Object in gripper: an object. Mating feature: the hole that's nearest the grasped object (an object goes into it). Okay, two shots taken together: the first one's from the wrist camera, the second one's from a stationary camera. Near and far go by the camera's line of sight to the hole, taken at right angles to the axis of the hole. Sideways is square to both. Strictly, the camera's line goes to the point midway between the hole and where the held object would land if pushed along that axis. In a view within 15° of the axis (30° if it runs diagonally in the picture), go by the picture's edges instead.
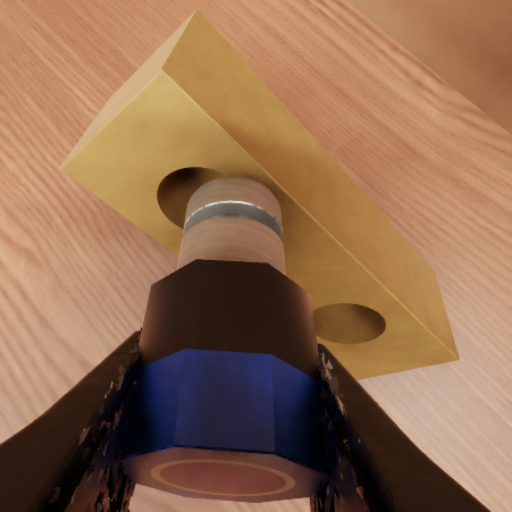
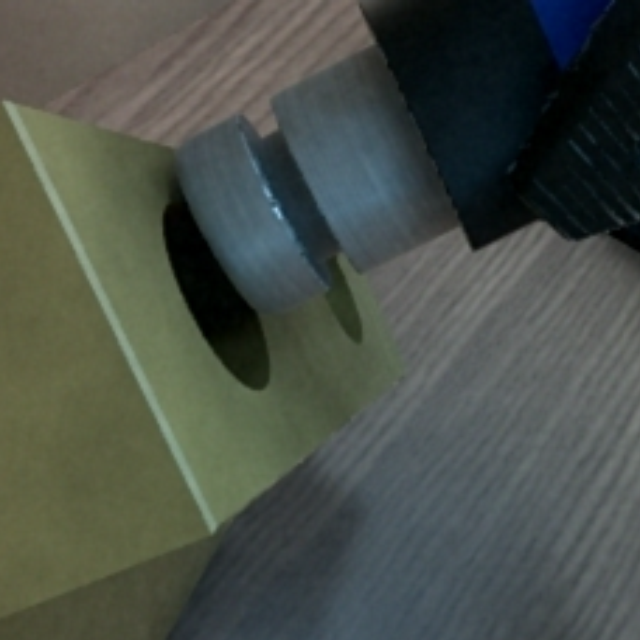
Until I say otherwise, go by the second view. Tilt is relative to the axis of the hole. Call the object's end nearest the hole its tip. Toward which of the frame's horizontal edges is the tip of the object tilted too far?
Toward the bottom edge

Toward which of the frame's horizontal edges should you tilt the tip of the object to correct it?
Toward the top edge

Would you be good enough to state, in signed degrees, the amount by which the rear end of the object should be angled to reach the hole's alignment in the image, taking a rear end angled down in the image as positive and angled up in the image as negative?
+3°

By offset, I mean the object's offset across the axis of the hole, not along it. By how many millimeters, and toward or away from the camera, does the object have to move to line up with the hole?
6 mm toward the camera.

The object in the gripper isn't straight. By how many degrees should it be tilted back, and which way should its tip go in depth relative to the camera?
5°, tip away from the camera

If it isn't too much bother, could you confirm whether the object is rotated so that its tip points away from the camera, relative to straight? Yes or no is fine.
No

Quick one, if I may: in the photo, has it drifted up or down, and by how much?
Up, 7 mm

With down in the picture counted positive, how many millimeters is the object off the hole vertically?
-7 mm

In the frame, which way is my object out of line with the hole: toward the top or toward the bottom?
top
